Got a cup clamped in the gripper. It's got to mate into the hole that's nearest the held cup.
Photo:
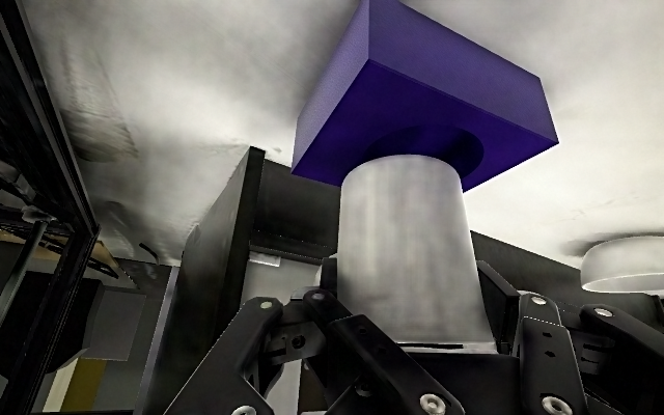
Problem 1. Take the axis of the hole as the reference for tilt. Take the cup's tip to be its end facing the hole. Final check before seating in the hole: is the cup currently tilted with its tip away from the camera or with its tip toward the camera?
It is tilted with its tip 2° toward the camera.
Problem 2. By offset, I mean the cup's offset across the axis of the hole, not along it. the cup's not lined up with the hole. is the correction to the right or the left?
to the right
